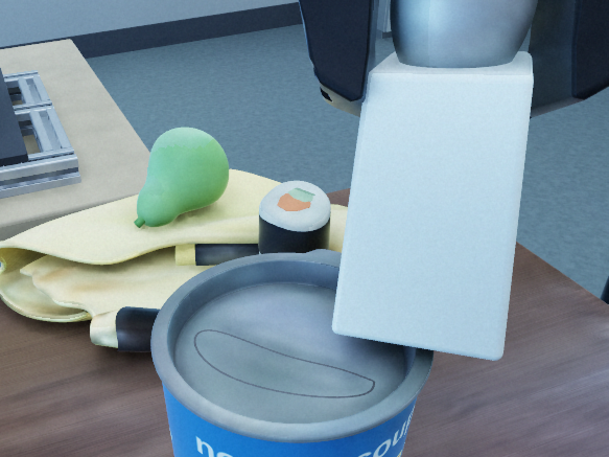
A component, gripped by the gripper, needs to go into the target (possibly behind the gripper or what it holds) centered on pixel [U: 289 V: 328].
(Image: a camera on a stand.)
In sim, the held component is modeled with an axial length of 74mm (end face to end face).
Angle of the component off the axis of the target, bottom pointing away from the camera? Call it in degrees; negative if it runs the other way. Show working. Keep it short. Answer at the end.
If it were straight, the component would be seen about 52° from end-on
It's seen about 62° from end-on
Its tail end leans 62 - 52 = 10° away from the camera, so its bottom points toward the camera
Answer: -10

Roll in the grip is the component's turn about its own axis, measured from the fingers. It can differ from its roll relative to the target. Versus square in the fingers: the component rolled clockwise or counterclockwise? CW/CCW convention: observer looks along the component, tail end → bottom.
Clockwise

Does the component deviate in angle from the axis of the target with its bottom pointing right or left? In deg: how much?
Right, 2 deg

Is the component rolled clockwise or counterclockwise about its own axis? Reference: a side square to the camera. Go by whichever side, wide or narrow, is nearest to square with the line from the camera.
Clockwise

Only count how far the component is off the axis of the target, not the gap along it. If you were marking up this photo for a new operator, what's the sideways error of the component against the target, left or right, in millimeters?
Right, 30.1 mm

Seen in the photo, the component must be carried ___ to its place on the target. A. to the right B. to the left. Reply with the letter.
B

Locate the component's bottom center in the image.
(422, 309)

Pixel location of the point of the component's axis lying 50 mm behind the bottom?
(450, 86)

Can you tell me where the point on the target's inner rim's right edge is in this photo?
(416, 344)

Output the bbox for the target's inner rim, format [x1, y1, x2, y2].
[168, 259, 414, 422]

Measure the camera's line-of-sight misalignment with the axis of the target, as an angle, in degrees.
49 deg

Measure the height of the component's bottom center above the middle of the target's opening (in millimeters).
4.4 mm

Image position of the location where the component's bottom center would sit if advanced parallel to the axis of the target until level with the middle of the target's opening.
(419, 323)

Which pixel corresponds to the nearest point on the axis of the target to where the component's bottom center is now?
(289, 314)

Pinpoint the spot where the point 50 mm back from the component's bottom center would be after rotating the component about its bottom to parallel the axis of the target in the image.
(464, 99)
